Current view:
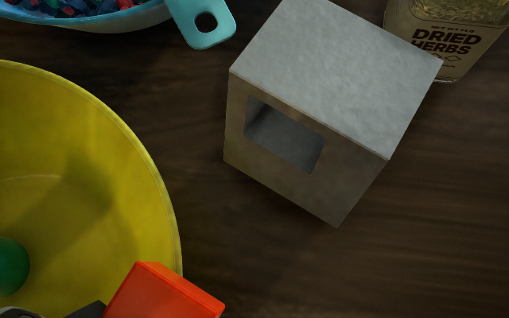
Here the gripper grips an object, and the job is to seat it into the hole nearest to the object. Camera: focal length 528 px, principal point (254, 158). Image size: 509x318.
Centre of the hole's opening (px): (281, 136)
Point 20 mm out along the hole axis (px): (252, 180)
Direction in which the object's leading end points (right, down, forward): [0.52, -0.84, 0.15]
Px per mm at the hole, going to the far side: 1.3
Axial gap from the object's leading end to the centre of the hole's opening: 60.6 mm
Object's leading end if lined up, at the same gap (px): (184, 281)
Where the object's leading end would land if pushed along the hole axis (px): (280, 142)
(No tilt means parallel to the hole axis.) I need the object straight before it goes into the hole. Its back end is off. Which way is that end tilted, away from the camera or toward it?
Away from the camera.
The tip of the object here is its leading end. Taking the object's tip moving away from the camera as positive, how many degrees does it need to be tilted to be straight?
14°
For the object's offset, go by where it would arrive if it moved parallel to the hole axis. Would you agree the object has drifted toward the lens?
No
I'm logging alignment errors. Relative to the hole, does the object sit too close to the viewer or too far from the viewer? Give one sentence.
It sits too far from the viewer.
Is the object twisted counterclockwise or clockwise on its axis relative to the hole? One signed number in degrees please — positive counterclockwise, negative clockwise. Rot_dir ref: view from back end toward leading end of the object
-1
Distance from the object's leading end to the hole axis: 4.2 mm
